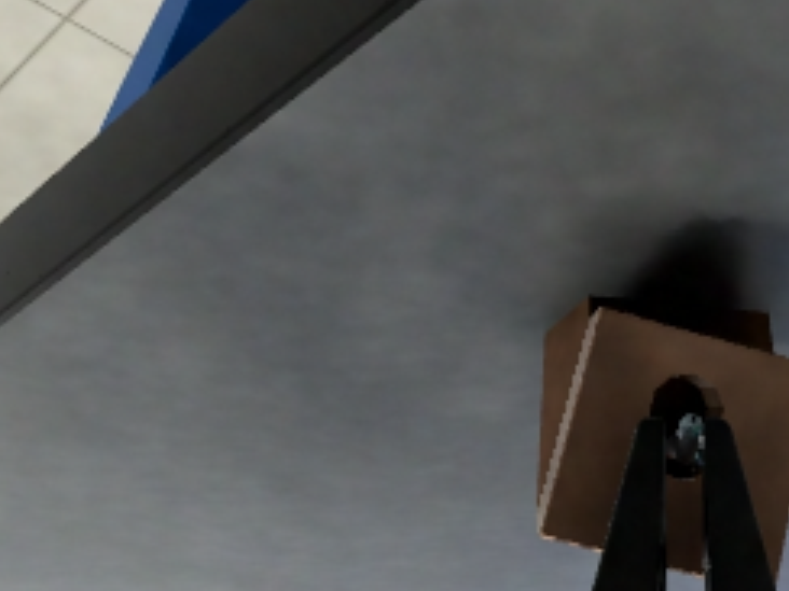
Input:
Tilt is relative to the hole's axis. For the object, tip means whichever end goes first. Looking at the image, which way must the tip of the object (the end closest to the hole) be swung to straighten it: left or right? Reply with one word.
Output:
left
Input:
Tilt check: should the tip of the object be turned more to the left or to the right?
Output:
left
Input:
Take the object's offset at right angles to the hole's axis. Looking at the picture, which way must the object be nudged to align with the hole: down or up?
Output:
Up
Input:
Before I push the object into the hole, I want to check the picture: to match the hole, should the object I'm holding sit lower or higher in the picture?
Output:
higher
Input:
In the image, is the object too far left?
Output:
Yes
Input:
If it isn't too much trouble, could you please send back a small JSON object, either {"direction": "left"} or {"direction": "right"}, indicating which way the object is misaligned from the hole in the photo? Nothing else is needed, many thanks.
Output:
{"direction": "left"}
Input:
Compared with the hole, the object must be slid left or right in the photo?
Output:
Right
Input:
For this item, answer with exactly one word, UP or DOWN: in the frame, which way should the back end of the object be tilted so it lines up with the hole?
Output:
DOWN
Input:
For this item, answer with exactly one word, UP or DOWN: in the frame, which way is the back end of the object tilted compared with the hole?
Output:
UP
